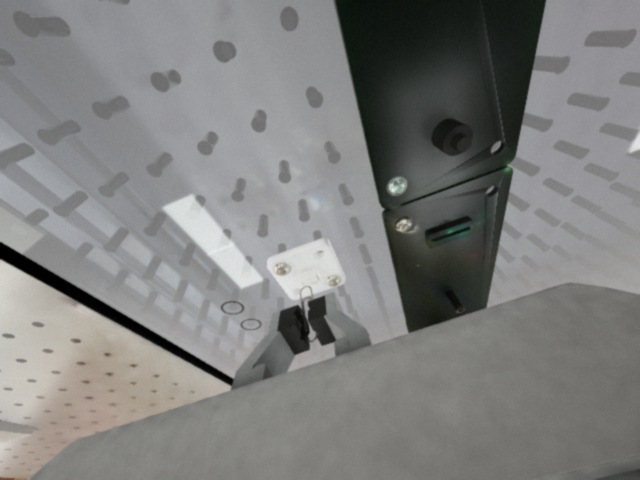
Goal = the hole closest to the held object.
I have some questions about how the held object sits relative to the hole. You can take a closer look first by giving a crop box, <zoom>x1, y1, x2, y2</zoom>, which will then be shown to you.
<zoom>250, 250, 350, 350</zoom>
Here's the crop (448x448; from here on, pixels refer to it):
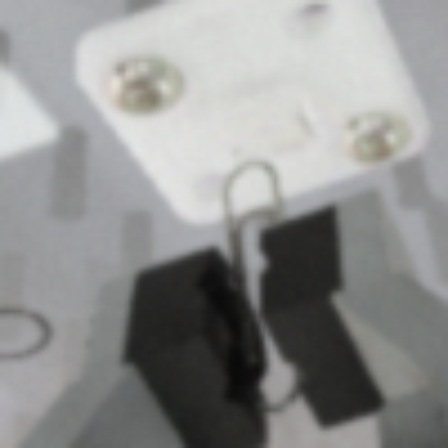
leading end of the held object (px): (247, 162)
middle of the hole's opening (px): (269, 143)
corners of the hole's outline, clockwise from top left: (233, 150), (300, 127), (305, 137), (239, 159)
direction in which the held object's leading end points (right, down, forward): [-0.16, -0.65, 0.75]
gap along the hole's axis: 3 mm
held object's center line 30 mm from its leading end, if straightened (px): (269, 370)
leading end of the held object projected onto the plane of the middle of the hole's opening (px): (245, 148)
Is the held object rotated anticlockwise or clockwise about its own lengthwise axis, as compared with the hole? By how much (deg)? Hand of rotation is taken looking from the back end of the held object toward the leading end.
Can't tell exactly from this view: somewhere between 16 degrees clockwise and 12 degrees anticlockwise. I'd look again from closer, or from another side.
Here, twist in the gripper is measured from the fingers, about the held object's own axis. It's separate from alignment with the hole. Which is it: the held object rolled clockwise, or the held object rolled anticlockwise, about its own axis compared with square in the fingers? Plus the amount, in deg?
Can't tell exactly from this view: somewhere between 20 degrees clockwise and 8 degrees anticlockwise. A closer look or another angle would help.
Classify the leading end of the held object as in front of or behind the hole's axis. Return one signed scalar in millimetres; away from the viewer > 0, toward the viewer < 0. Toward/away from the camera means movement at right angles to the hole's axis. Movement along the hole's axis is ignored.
0
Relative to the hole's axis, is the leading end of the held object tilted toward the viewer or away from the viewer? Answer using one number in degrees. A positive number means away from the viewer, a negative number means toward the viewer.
-1
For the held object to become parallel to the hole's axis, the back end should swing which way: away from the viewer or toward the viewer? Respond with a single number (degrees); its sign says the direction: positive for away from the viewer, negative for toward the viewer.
-1
